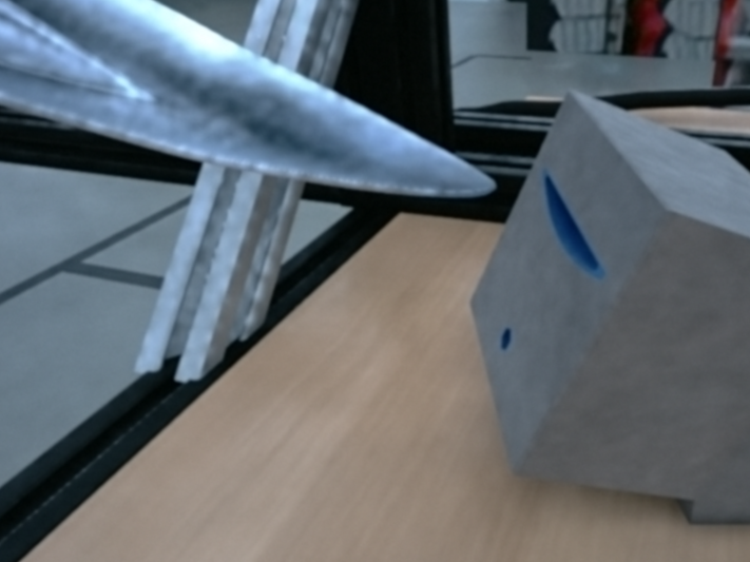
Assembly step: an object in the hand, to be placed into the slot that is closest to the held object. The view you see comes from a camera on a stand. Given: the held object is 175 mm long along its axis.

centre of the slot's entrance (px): [564, 225]
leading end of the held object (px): [494, 185]
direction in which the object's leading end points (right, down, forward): [0.87, 0.17, 0.46]
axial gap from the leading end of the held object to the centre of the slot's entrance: 14.3 mm
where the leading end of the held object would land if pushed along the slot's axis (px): [573, 211]
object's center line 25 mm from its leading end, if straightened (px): [335, 134]

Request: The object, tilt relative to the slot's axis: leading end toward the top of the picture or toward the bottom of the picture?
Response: up

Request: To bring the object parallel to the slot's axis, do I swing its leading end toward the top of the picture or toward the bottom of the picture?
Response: down

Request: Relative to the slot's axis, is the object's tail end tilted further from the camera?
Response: no

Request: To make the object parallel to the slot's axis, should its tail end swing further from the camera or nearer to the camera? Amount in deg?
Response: 5° further

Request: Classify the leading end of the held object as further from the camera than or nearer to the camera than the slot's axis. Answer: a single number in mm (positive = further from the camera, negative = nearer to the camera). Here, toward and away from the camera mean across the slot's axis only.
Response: -1.5

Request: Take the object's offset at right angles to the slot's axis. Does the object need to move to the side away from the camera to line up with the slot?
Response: Yes

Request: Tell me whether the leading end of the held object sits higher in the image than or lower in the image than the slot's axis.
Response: higher

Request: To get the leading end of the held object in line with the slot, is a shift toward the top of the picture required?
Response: no
